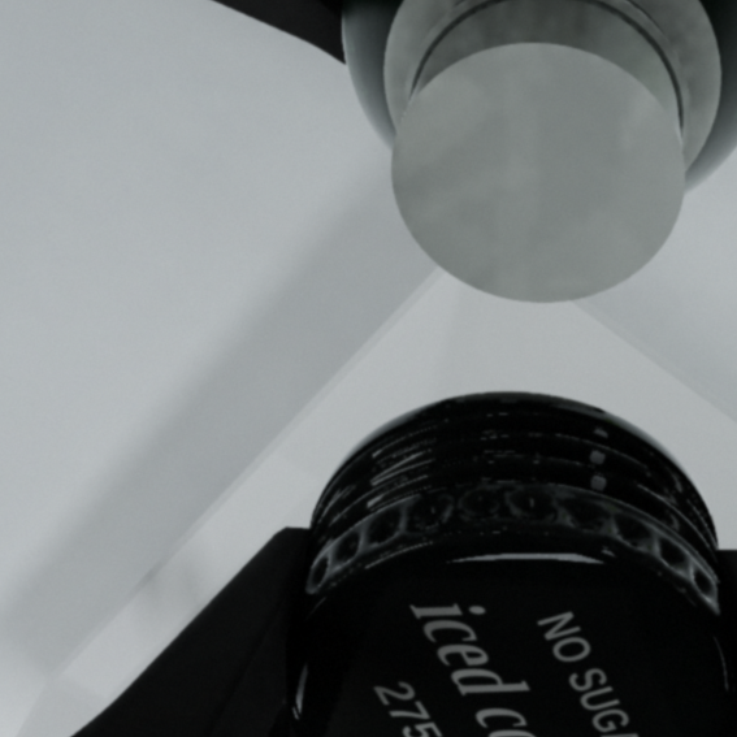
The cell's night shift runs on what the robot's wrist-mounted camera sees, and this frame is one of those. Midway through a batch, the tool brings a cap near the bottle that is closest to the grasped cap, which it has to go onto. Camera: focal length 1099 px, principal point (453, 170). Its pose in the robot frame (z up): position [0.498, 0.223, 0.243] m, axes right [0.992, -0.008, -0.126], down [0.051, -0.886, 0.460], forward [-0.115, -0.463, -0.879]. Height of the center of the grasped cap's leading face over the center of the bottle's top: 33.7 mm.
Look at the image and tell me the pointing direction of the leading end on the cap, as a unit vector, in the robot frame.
[-0.07, -0.02, -1.00]
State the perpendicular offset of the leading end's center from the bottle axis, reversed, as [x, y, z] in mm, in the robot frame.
[-0.3, 21.4, 0.0]
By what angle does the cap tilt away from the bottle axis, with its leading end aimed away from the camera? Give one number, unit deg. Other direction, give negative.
1
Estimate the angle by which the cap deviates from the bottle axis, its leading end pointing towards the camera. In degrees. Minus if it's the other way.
-1
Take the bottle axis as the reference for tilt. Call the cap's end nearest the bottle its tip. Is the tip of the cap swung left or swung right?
It's swung left.
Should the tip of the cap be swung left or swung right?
It should be swung right.
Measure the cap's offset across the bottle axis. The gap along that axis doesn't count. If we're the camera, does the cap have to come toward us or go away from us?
toward us
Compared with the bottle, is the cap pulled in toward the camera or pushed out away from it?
Pushed out
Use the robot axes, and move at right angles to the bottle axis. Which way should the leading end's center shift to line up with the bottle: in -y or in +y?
+y
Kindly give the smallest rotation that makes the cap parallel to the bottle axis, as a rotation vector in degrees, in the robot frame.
[1, -4, 0]
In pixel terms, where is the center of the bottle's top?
(535, 180)
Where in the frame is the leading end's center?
(511, 540)
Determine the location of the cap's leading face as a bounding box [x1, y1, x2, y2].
[316, 381, 711, 676]
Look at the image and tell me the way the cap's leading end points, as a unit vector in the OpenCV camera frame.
[0.05, -0.45, 0.89]
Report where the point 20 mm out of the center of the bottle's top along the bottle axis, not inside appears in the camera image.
(523, 276)
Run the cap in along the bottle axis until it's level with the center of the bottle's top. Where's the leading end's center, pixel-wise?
(533, 334)
